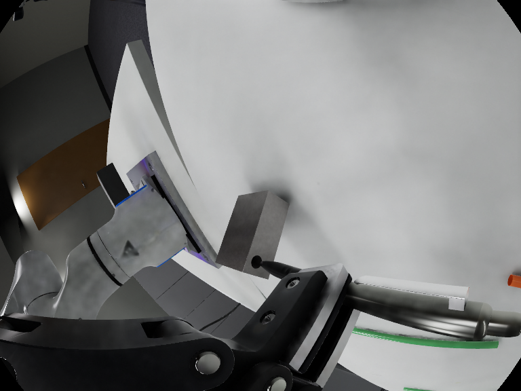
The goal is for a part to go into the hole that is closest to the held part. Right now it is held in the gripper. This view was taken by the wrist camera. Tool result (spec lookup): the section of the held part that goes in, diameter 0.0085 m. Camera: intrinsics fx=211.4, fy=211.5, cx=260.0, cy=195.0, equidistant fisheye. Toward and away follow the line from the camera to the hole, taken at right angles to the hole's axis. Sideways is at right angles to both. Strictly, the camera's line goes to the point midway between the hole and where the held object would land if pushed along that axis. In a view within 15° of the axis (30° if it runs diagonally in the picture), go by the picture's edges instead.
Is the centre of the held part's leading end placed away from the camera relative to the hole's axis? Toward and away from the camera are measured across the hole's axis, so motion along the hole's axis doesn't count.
No

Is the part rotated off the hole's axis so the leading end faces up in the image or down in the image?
Up

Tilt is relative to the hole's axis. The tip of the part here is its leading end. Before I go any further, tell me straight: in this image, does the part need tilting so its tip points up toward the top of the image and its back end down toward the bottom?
No

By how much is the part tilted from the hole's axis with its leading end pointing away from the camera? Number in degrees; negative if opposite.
17
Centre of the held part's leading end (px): (262, 263)
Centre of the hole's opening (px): (256, 262)
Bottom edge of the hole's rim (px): (255, 268)
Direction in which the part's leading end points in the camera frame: [-0.37, 0.15, 0.92]
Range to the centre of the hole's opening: 15.1 cm
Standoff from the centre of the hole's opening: 8.5 mm
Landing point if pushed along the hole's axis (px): (254, 261)
